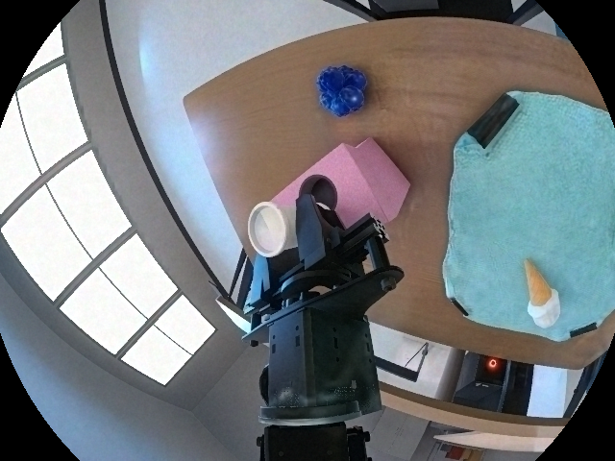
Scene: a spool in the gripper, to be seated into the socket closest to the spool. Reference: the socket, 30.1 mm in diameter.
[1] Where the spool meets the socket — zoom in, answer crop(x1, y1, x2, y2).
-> crop(260, 150, 410, 300)
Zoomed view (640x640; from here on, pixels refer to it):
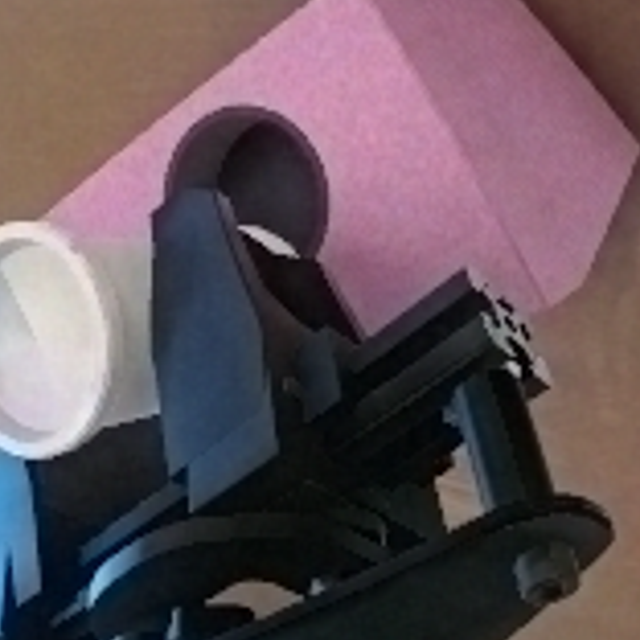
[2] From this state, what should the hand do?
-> Swing the spool's tail end 6.2 degrees toward the bottom of the picture, pivoting on its leading end. Shift the spool 18.9 mm toward the top of the picture and 2.7 mm further from the camera. Then push it straight in.
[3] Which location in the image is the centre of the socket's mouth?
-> [242, 200]
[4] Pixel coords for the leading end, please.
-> [241, 316]
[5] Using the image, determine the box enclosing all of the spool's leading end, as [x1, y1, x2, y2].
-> [168, 225, 321, 405]
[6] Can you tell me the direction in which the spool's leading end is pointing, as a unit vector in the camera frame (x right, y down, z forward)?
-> [0.58, -0.08, 0.81]
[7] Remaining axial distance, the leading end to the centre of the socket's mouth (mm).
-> 12.9 mm
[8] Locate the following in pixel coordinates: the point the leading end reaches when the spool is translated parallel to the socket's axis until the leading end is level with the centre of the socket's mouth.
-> [278, 304]
